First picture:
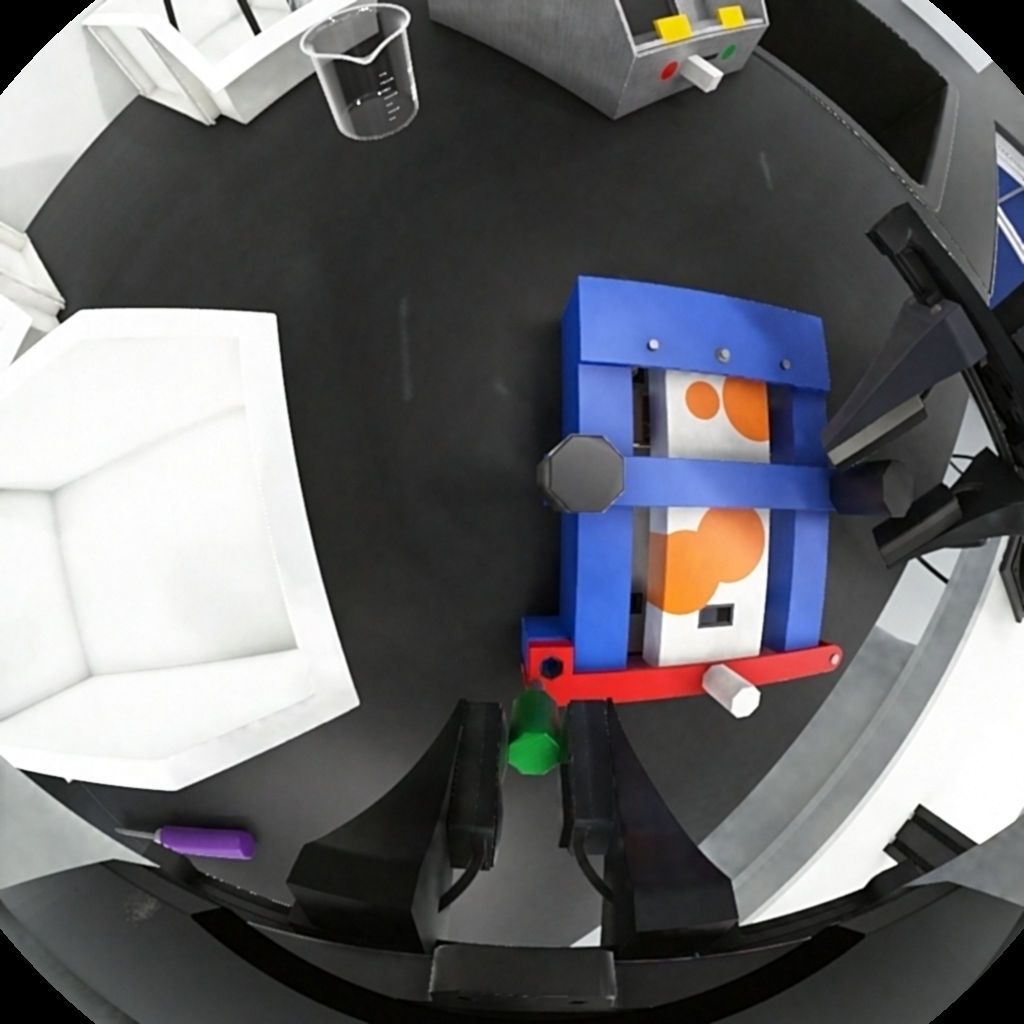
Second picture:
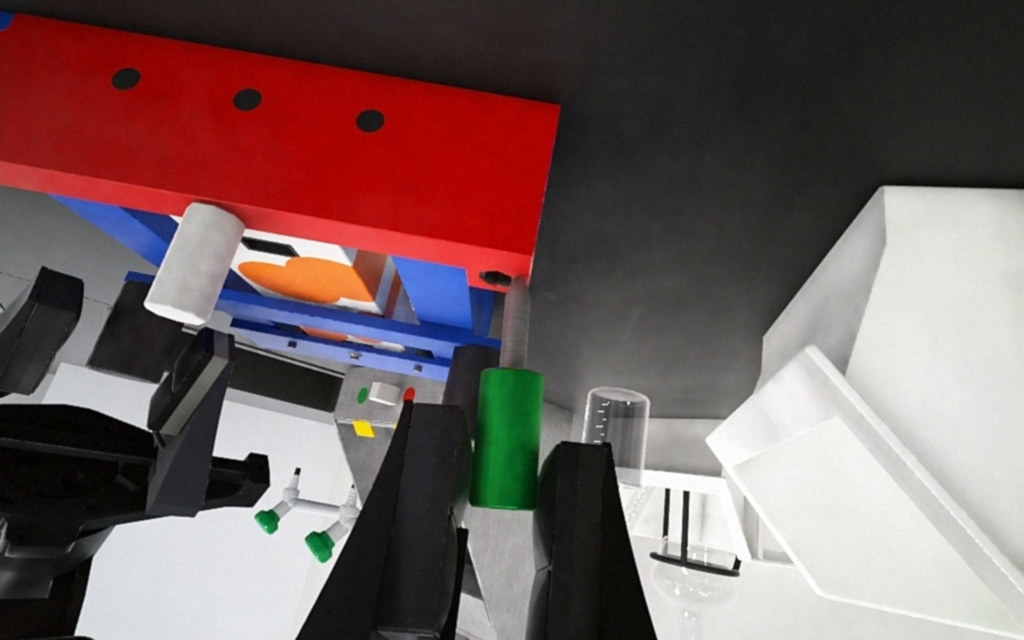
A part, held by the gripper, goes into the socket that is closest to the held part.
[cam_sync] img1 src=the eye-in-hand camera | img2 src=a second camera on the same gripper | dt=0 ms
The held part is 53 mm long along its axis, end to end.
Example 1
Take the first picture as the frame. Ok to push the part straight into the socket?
No. Tilt the part's rear end 6° to the right, pivoting on its leading end. Shift the part 6.9 mm to the right and 3.1 mm nearer to the camera. Then push it straight in.
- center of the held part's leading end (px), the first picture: (535, 681)
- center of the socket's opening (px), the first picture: (551, 667)
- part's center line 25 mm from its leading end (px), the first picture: (535, 709)
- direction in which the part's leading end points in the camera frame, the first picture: [0.06, -0.02, 1.00]
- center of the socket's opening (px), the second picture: (497, 279)
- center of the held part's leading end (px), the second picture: (519, 277)
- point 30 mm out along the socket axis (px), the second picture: (472, 394)
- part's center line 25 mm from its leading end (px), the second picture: (511, 378)
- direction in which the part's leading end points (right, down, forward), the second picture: [0.08, -0.94, 0.32]
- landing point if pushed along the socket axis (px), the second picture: (519, 275)
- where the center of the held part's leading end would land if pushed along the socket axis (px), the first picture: (535, 680)
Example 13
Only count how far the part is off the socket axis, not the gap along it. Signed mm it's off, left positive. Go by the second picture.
-5.4 mm
